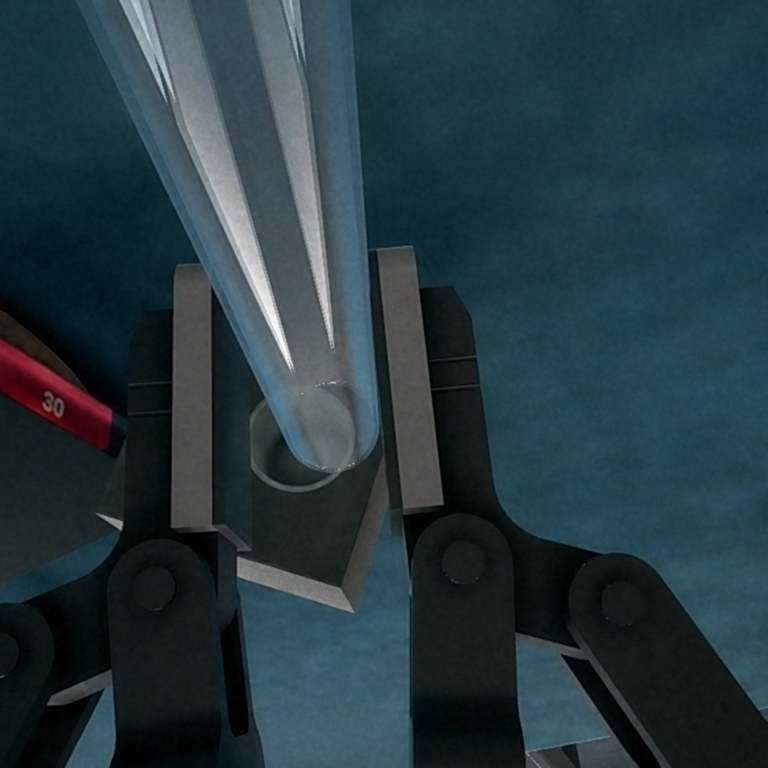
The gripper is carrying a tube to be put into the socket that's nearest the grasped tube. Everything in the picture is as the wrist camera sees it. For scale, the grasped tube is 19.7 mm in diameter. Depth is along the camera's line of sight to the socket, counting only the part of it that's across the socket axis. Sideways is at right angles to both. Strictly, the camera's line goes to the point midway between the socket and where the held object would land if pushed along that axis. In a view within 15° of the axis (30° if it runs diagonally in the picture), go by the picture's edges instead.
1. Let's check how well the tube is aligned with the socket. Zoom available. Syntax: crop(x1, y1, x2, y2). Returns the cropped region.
crop(170, 180, 470, 480)
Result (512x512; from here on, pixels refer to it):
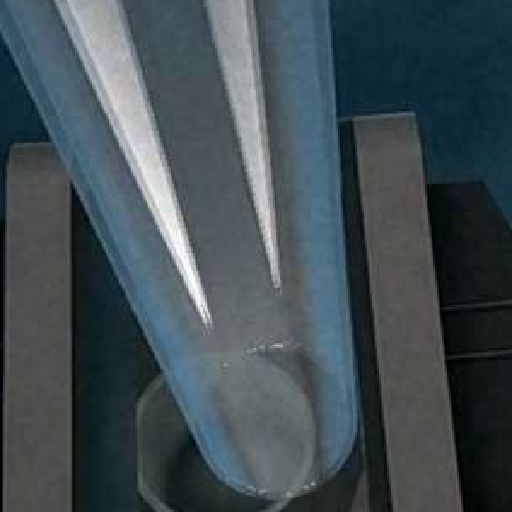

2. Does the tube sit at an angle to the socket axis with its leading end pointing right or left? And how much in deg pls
0°

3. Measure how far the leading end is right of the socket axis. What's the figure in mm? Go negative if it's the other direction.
7.2

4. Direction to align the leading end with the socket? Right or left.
left

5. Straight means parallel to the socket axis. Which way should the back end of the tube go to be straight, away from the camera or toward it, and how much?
Away from the camera, 4 degrees.

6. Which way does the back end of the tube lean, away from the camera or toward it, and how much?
Toward the camera, 4 degrees.

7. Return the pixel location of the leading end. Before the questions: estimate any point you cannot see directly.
(276, 421)

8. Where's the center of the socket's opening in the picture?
(220, 439)

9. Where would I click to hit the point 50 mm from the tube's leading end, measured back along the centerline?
(239, 279)

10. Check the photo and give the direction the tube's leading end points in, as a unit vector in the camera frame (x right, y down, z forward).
[0.01, 0.30, 0.95]

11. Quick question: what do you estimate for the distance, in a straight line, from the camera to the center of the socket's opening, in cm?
19.0 cm

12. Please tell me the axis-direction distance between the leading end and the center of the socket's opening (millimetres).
1.7 mm

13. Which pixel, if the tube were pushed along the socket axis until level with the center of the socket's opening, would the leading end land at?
(277, 425)

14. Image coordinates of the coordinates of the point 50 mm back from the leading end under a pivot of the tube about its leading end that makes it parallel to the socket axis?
(225, 249)
